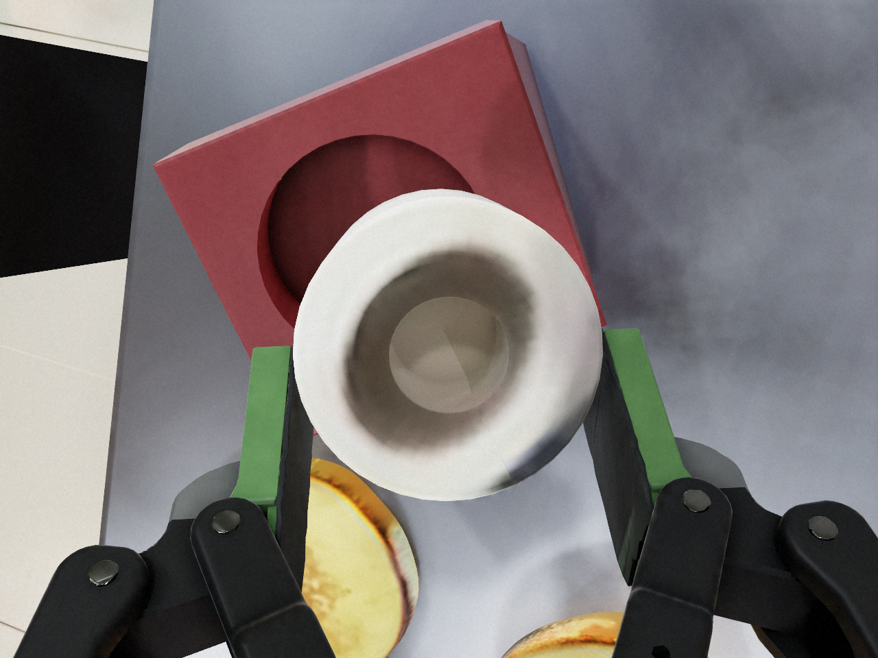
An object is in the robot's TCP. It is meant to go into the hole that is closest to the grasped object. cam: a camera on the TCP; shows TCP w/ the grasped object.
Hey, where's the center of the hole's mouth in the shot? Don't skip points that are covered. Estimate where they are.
(374,252)
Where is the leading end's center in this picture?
(439,311)
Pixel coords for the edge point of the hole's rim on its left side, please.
(257,254)
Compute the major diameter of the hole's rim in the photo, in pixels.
233
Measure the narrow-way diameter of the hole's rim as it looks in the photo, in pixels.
224
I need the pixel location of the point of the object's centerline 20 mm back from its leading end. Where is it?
(443,328)
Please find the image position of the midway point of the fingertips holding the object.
(445,363)
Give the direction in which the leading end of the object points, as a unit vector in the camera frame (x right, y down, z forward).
[-0.04, -0.19, 0.98]
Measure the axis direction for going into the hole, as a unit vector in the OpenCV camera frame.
[-0.04, -0.33, 0.94]
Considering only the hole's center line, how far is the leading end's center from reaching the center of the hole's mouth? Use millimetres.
Hard to tell from nearly end-on: probably 11 to 35 mm. A side view would help.
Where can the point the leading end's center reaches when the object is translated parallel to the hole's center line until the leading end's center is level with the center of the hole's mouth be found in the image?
(434,279)
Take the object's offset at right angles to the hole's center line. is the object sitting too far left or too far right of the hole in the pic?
too far right
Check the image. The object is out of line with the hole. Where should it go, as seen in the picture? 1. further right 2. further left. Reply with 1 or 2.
2
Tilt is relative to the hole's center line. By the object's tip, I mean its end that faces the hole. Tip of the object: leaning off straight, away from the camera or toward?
Away
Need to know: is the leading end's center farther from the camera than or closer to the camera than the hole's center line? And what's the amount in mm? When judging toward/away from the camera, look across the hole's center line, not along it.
7.6 mm farther
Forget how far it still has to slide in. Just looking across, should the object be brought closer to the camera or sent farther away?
closer
